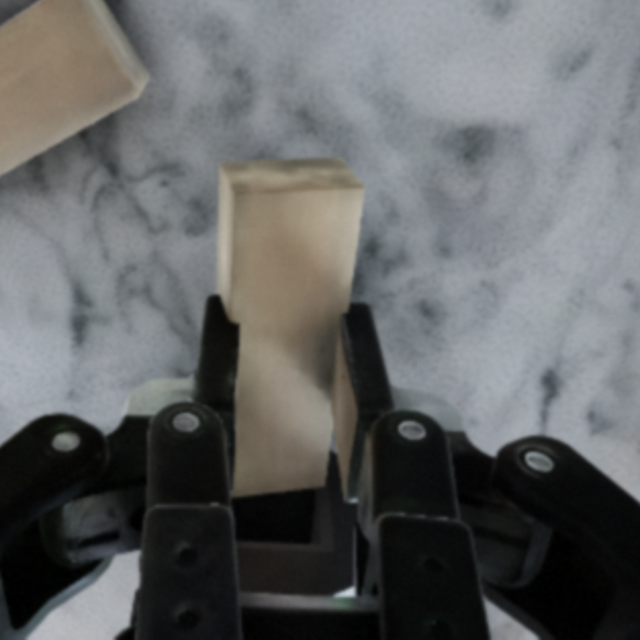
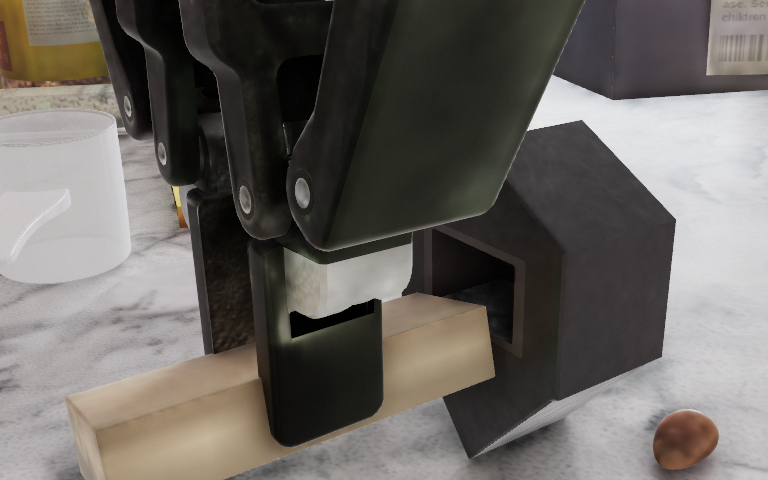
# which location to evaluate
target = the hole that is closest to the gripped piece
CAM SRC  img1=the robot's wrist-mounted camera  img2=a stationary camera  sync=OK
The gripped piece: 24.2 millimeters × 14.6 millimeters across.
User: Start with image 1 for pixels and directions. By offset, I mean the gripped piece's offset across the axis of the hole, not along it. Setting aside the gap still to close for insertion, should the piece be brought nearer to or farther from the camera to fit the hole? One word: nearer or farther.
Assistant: nearer

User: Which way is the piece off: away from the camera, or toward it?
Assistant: away

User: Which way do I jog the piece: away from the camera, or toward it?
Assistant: toward

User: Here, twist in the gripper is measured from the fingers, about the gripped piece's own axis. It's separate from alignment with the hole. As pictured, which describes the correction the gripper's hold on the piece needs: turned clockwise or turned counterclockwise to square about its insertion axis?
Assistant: It needs to be turned clockwise.

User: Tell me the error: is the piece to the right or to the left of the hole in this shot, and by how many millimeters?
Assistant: To the right, 0.8 millimeters

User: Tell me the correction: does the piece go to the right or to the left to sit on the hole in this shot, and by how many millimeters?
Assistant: To the left, 0.8 millimeters

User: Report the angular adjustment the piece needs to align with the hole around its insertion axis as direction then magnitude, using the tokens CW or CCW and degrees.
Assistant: CW 14
